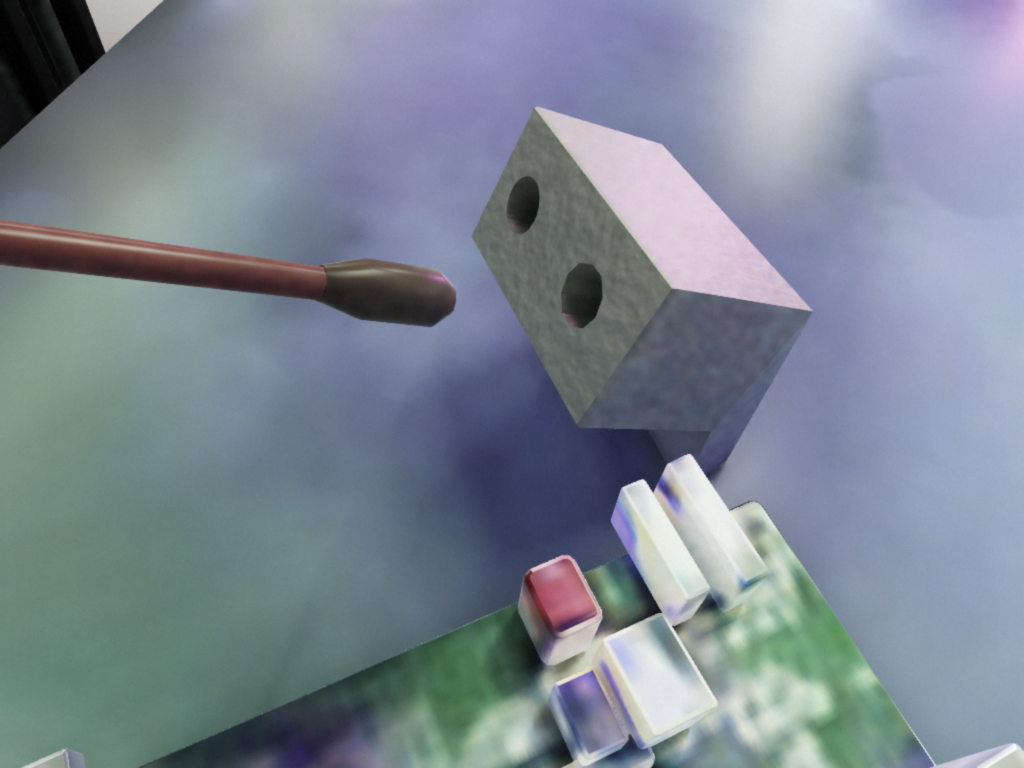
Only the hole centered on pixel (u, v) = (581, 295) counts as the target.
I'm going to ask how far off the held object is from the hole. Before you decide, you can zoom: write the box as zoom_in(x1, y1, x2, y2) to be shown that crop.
zoom_in(140, 0, 760, 620)
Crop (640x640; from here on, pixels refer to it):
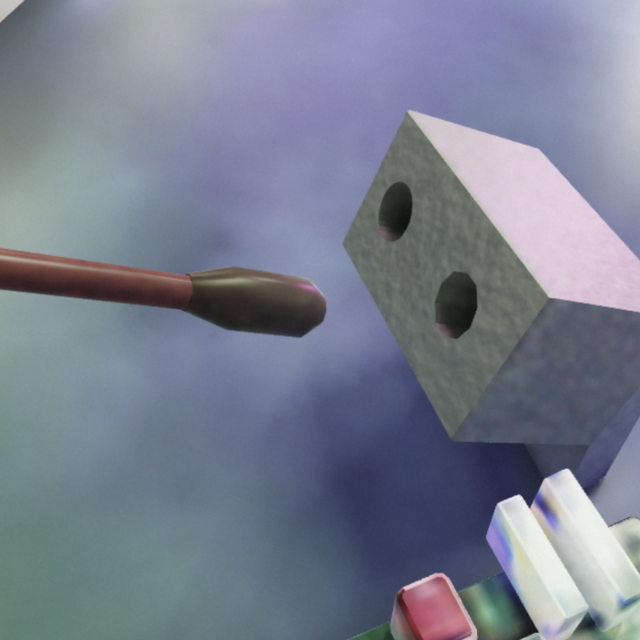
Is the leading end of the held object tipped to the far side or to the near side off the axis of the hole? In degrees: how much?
near side, 0.5°
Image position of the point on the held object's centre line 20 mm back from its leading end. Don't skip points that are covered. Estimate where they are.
(185, 292)
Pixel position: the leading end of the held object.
(318, 309)
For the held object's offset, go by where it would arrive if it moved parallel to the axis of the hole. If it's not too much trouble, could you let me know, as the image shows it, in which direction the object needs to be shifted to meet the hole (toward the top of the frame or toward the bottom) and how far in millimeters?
Toward the top of the frame, 3.7 mm
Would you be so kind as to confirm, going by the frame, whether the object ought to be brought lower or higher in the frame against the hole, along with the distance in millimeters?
Higher, 3.7 mm
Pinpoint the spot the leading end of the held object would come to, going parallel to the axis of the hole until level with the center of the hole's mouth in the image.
(486, 331)
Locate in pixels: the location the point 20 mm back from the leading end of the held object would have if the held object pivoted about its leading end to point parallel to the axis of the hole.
(186, 292)
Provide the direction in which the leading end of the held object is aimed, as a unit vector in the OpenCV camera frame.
[0.83, 0.05, 0.55]
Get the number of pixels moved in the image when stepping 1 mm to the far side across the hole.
3.5
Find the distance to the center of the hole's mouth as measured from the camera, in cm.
14.7 cm
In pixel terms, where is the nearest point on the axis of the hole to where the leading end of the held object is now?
(292, 281)
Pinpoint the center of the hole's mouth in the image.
(455, 305)
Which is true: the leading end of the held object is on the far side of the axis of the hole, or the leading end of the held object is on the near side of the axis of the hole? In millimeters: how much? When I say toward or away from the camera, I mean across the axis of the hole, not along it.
near side, 9.4 mm
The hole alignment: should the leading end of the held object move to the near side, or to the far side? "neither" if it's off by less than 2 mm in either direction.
far side
